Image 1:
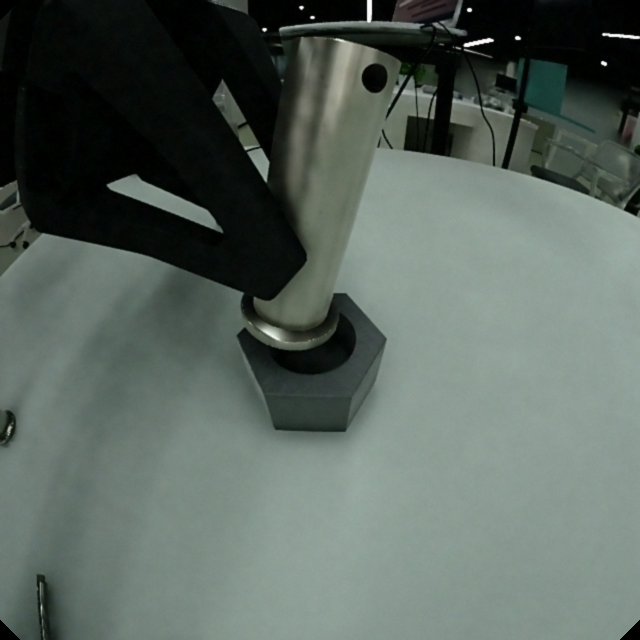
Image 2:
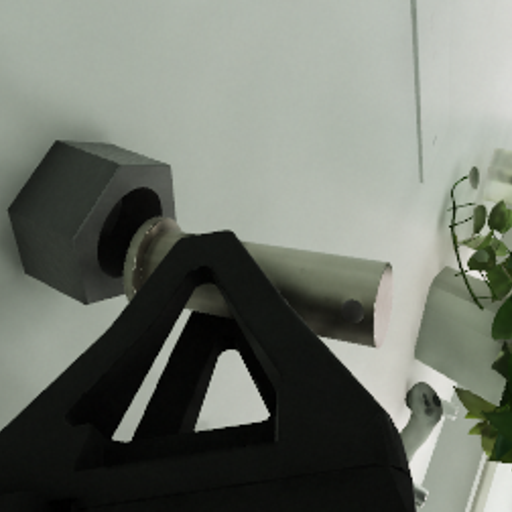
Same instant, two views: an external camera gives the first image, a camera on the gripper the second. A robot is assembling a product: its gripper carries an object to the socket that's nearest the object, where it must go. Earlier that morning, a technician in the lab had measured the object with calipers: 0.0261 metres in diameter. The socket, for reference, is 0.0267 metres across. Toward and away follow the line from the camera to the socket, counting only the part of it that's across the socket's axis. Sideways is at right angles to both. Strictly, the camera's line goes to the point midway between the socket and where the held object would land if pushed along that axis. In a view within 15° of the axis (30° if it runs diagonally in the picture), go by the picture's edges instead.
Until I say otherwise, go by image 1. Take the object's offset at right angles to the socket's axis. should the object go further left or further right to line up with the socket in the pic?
further right
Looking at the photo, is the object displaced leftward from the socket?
Yes
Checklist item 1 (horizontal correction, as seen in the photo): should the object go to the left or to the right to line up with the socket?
Right
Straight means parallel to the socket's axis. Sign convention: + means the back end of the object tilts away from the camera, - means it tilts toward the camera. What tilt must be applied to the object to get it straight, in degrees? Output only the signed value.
-2
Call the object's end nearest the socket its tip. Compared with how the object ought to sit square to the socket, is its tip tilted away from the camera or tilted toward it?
Toward it
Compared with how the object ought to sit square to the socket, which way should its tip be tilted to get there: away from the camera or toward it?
Away from the camera
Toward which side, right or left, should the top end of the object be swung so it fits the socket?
left
